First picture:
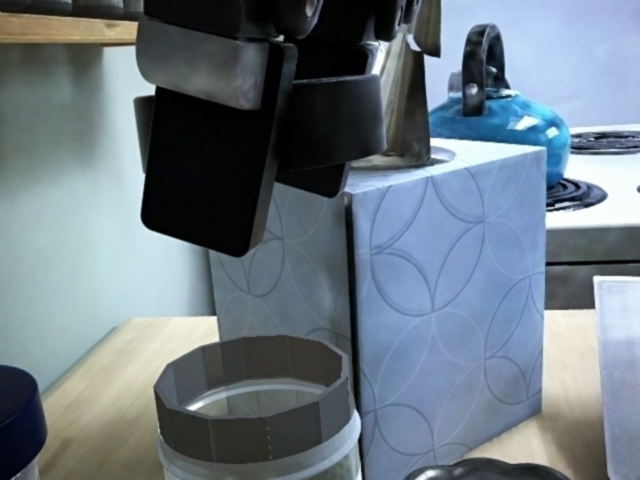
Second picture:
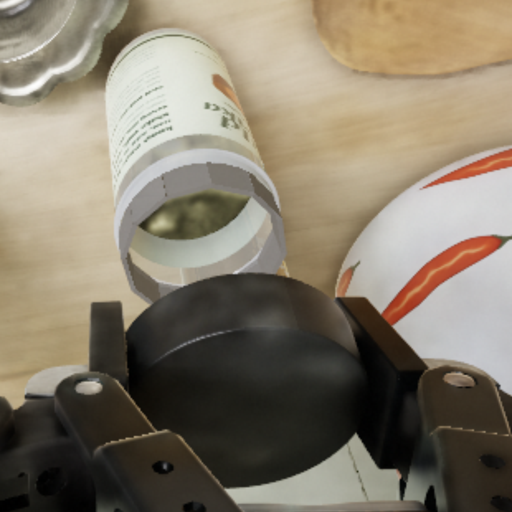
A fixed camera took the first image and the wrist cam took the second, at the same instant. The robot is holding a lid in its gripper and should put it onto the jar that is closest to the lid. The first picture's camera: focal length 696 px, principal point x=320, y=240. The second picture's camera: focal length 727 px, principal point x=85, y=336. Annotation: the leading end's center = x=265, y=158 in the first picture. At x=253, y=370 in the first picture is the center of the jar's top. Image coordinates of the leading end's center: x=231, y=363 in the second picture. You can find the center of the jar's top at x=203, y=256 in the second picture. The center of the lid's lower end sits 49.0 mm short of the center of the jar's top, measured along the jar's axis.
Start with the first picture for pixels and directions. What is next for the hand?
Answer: Shift the lid 0.007 m to the left and 0.002 m further from the camera. Then guide it straight on.
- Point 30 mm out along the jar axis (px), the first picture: x=239, y=246
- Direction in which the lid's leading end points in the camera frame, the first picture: [0.09, 0.97, 0.23]
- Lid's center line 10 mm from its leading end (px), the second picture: x=238, y=398
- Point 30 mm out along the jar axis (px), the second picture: x=221, y=329
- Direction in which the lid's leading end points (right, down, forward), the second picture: [-0.01, -0.70, 0.72]
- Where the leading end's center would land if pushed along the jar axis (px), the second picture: x=200, y=233
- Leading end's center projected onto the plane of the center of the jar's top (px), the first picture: x=285, y=369
